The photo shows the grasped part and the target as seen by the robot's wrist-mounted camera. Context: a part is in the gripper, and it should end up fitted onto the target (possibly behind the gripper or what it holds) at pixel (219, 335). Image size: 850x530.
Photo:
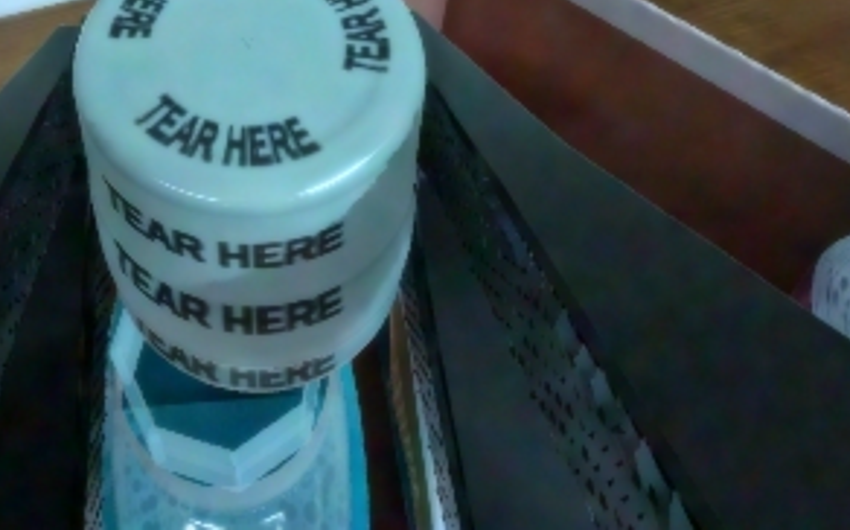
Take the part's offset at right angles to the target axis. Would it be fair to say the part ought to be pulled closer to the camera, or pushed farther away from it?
pulled
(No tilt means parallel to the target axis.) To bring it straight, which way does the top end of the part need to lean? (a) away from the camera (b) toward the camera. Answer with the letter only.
b
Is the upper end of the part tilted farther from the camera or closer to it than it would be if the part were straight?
farther
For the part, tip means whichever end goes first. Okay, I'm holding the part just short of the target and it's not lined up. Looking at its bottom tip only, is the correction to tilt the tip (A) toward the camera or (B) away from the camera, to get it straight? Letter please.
B
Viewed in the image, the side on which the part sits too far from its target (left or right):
Right
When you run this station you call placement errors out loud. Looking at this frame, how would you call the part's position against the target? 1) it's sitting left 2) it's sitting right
2
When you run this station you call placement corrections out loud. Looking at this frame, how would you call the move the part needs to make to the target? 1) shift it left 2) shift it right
1
